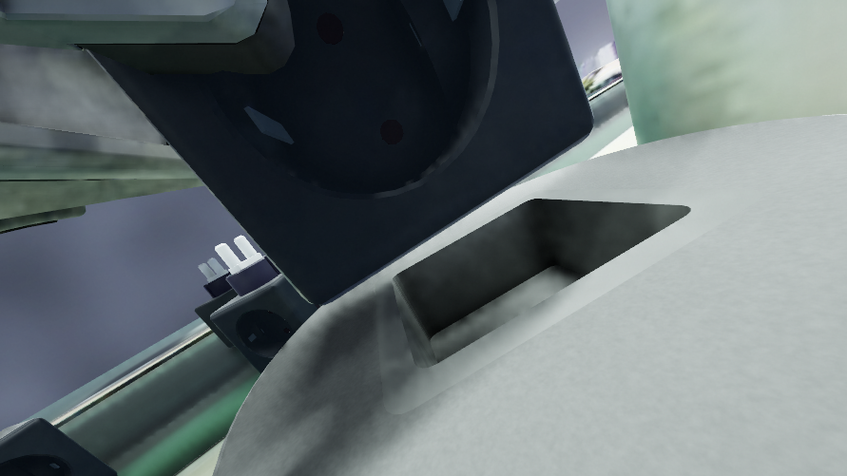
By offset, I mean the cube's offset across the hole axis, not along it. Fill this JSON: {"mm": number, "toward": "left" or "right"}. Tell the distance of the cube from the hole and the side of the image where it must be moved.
{"mm": 9.6, "toward": "right"}
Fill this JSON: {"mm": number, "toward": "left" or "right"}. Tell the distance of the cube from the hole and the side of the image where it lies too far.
{"mm": 9.6, "toward": "left"}
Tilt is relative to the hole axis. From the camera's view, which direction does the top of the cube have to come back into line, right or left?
Right
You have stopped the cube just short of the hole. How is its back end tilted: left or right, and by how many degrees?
Left, 4.6°
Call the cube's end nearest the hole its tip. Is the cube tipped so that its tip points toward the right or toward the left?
Its tip points toward the right.
